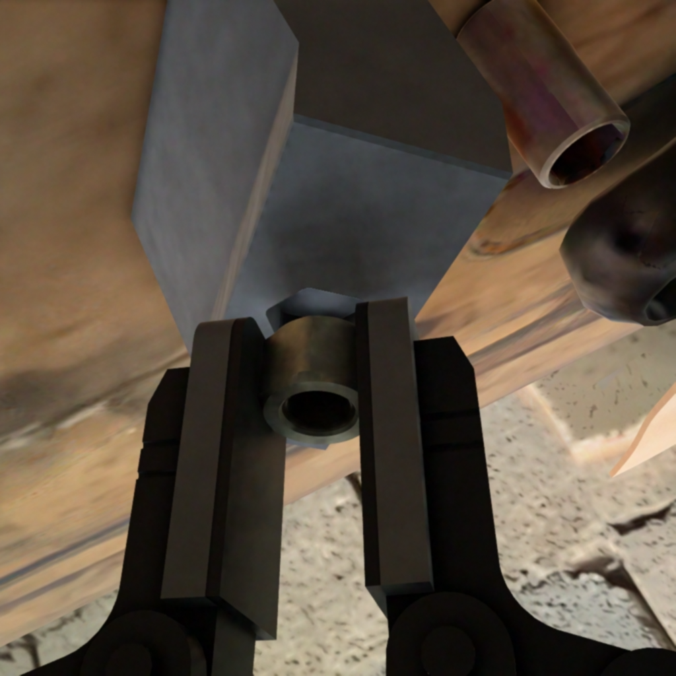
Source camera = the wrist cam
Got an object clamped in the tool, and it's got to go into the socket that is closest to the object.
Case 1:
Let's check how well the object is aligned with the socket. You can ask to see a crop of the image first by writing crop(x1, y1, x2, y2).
crop(120, 160, 420, 460)
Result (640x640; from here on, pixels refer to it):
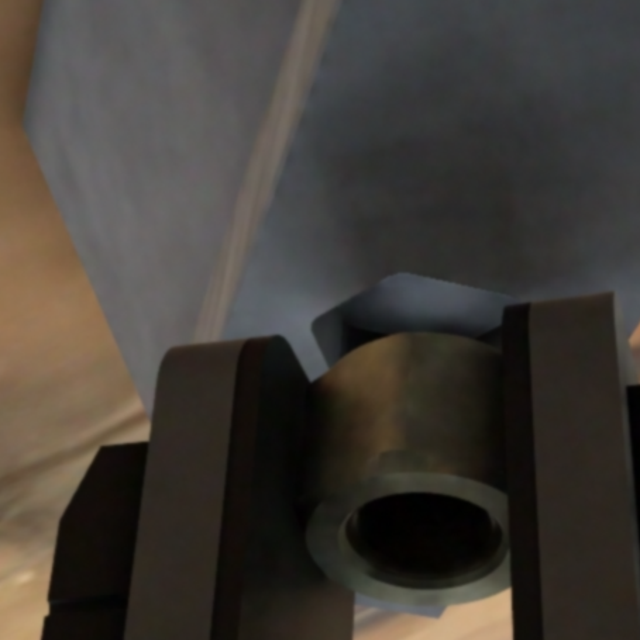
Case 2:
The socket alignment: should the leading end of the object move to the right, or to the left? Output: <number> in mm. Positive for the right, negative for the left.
-0.4
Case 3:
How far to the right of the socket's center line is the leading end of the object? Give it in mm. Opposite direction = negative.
0.4
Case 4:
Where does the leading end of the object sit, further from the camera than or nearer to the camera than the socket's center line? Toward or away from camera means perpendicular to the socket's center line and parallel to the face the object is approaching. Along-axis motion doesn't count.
Nearer
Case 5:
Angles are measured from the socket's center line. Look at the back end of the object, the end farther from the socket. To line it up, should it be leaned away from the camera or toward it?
Away
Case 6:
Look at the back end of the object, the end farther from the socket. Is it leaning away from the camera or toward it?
Toward it
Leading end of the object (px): (430, 405)
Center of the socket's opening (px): (427, 347)
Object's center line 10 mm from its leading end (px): (424, 529)
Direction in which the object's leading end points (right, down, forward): [0.03, -0.76, 0.64]
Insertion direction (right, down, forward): [0.02, -0.81, 0.58]
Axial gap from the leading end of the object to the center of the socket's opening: 11.0 mm
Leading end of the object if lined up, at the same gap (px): (421, 473)
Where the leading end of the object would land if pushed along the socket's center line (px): (435, 276)
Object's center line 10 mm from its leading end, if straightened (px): (425, 536)
